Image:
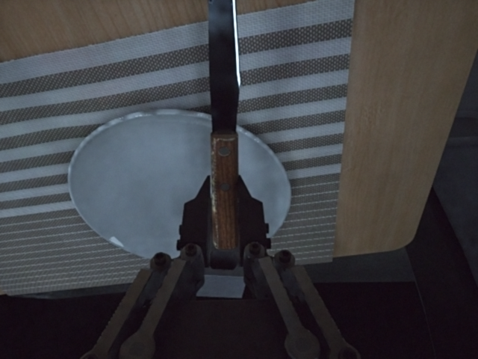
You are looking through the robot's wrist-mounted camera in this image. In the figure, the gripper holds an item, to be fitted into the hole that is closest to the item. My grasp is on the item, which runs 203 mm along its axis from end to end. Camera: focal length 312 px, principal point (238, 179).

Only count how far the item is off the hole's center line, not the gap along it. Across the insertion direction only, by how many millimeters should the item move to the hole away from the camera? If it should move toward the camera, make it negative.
+3.3 mm
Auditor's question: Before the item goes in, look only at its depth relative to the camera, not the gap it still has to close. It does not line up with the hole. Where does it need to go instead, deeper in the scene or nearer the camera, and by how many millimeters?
Deeper in the scene, 3.3 mm
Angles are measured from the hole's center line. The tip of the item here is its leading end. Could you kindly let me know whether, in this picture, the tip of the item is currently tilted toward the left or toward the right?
The tip is tilted toward the right.
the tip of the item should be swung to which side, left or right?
left
